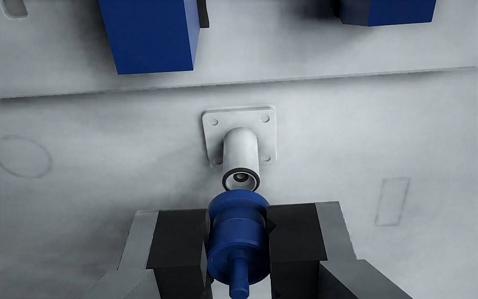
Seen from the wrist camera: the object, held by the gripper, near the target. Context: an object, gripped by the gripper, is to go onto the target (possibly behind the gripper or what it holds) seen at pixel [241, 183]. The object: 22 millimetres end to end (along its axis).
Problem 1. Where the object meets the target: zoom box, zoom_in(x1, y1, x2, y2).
zoom_in(170, 99, 370, 299)
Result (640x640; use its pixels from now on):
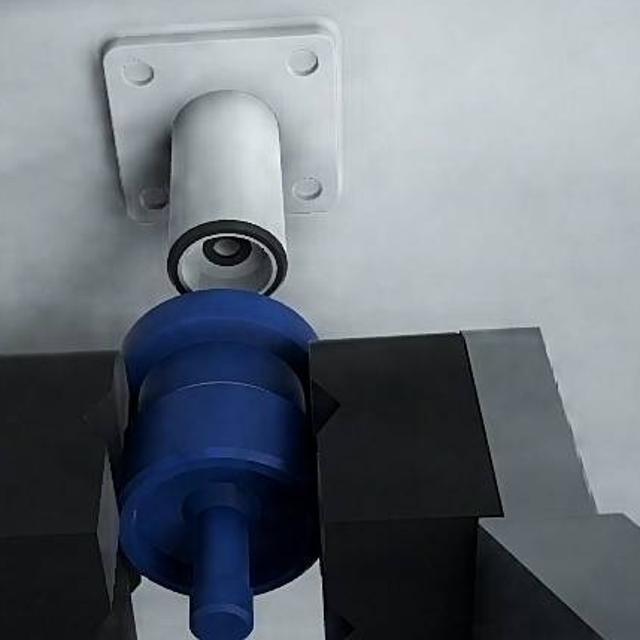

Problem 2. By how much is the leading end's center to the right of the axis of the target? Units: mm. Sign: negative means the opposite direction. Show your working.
Leading end at (221, 365), target at (227, 270)
Gap along the axis ≈ 3.2 mm
Pushed straight on, it lands at (221, 332)
Its miss has a component of 6.6 px to the left
Scale that way ≈ 14.14 px/mm
Offset = 6.6 / 14.14 = 0.5 mm
=> -0.5

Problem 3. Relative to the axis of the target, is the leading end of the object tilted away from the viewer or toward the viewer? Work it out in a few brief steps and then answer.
If it were straight, the object would be seen about 47° from end-on
It's seen about 42° from end-on
Its tail end leans 47 - 42 = 5° toward the viewer, so its leading end points away from the viewer
=> away

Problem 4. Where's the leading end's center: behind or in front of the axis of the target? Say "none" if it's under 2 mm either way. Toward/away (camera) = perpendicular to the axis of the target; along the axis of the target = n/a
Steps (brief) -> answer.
Leading end at (221, 365), target at (227, 270)
Gap along the axis ≈ 3.2 mm
Pushed straight on, it lands at (221, 332)
Its miss has a component of 61.9 px away from the viewer
Scale that way ≈ 10.11 px/mm
Offset = 61.9 / 10.11 = 6.1 mm
=> behind

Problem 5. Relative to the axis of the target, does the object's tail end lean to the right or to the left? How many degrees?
0°
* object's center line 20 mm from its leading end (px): (221, 598)
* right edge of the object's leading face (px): (325, 365)
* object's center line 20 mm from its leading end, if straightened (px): (223, 619)
